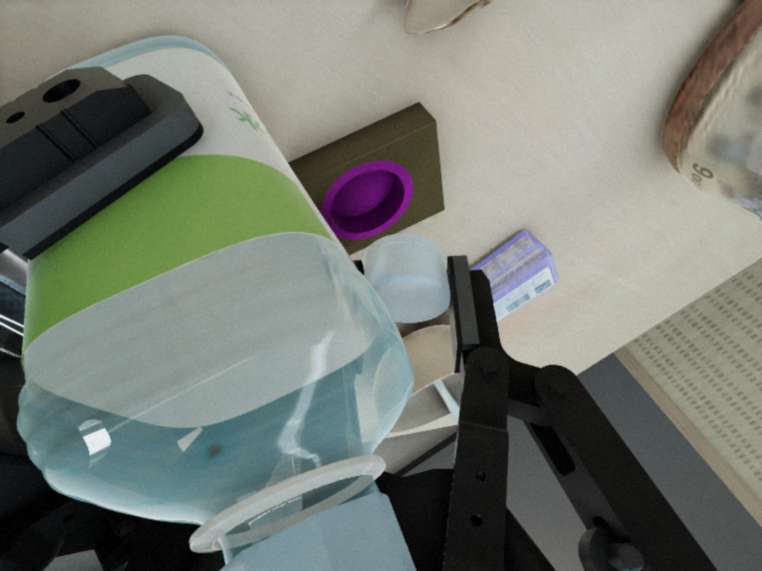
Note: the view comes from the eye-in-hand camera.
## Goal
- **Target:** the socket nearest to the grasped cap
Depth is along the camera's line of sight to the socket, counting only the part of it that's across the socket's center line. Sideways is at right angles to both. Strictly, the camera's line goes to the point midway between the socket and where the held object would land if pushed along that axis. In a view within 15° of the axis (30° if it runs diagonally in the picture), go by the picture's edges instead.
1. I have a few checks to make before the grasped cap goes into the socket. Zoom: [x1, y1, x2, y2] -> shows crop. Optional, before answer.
[260, 100, 510, 350]
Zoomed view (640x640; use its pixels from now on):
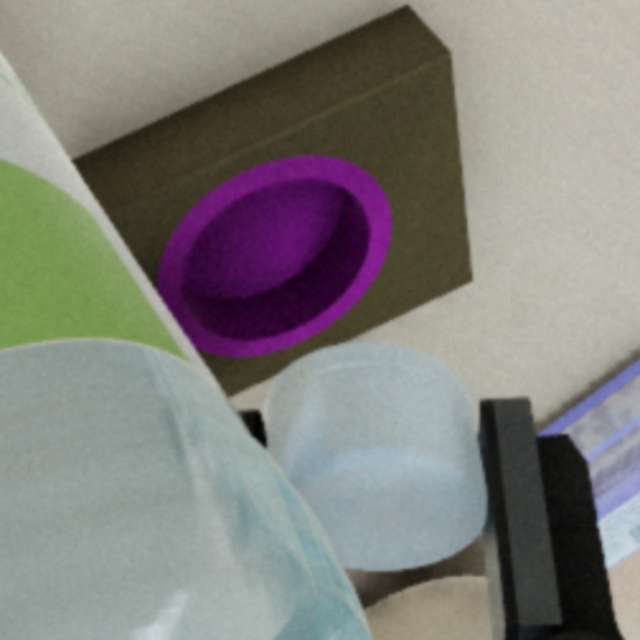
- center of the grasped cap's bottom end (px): (367, 412)
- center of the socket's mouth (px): (278, 264)
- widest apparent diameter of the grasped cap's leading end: 208 px
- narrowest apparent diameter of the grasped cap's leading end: 132 px
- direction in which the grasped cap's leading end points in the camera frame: [0.04, -0.81, 0.59]
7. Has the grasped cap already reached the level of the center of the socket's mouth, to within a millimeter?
no
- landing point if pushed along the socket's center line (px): (279, 262)
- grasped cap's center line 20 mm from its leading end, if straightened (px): (425, 511)
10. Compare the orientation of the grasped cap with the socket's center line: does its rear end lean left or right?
left
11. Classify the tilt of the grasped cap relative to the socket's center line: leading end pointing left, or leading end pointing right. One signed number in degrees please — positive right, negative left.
23
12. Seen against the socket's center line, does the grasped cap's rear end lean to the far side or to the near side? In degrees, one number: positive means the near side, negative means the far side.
10
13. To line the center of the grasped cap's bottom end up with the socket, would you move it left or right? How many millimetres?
left, 0.4 mm
